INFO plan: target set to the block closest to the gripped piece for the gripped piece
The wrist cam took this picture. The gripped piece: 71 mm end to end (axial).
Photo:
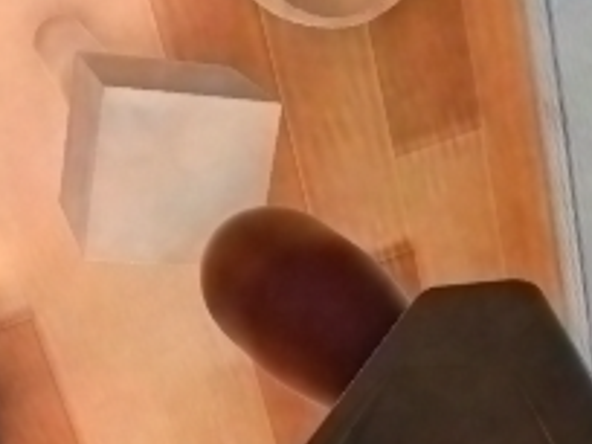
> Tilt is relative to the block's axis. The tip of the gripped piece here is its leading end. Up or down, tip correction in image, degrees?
Up 3.3°

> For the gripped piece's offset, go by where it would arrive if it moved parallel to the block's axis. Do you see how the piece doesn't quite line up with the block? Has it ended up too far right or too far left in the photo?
It's ended up too far right.

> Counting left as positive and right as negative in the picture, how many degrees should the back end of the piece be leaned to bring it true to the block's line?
3.8°

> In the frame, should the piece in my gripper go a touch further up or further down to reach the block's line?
up

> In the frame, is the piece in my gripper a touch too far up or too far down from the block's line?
down

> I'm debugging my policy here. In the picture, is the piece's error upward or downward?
Downward
